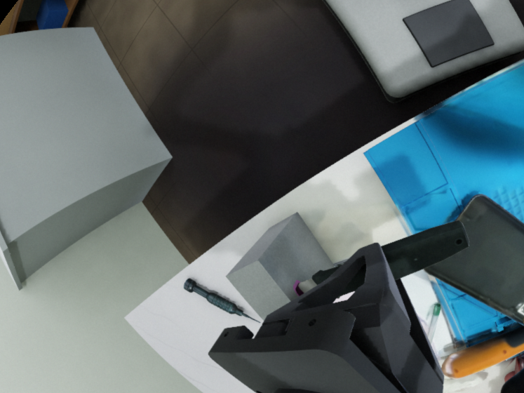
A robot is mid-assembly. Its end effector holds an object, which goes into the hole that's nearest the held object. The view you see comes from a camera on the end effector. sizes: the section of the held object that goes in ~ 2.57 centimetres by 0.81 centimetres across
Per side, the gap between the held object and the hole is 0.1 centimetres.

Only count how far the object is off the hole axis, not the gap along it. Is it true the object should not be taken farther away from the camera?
No
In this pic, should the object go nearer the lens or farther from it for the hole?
Farther
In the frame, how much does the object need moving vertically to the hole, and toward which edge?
4.8 mm, toward the bottom edge
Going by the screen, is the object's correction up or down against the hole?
The correction is down on the screen.
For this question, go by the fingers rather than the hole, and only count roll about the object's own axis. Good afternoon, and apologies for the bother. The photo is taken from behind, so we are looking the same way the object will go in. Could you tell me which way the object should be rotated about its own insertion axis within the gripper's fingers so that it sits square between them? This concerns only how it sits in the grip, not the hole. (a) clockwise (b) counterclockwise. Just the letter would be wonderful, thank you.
a
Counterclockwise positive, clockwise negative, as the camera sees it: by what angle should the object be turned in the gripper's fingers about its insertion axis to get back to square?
-6°
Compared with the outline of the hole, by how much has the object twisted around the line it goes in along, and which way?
Anticlockwise, 10°.
